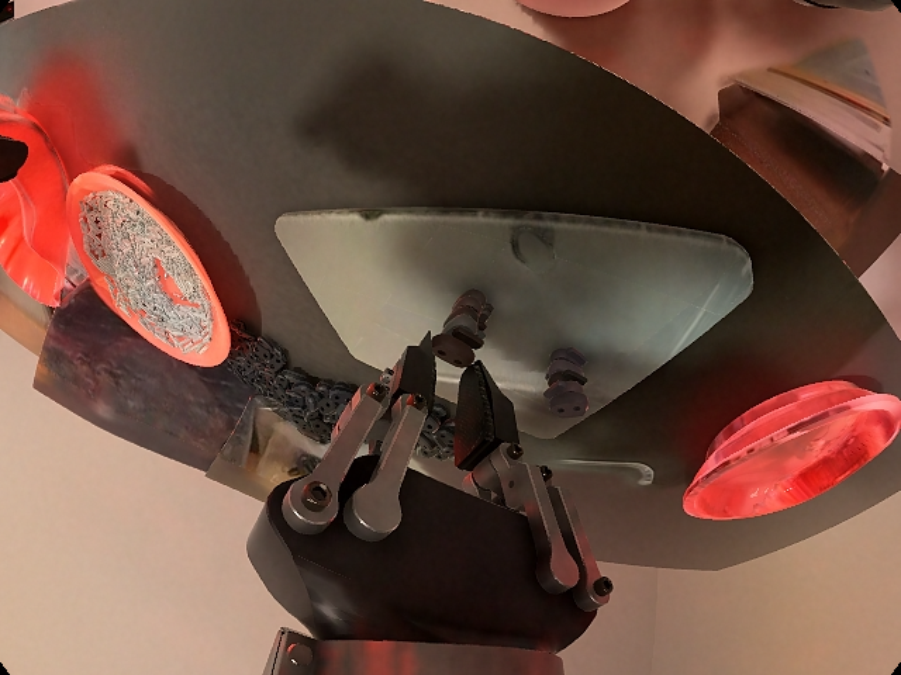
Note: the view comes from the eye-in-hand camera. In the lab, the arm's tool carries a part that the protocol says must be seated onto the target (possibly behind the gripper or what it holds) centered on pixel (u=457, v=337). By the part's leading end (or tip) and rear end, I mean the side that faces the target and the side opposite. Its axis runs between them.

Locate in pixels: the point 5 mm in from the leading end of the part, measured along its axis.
(451, 353)
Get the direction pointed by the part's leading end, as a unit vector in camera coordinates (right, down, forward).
[0.31, -0.81, 0.49]
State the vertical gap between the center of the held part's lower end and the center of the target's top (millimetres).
7.0 mm
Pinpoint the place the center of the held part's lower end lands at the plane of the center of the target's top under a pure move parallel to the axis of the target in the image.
(457, 334)
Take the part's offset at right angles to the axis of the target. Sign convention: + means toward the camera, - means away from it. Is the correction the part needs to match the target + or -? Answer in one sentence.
The correction is -.
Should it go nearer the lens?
No
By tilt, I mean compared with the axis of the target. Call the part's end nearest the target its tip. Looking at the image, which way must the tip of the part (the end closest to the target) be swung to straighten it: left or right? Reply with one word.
left
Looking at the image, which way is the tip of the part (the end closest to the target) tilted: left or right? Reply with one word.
right
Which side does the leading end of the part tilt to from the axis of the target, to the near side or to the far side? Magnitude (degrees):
near side, 12°
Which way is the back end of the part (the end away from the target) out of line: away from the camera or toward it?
Away from the camera
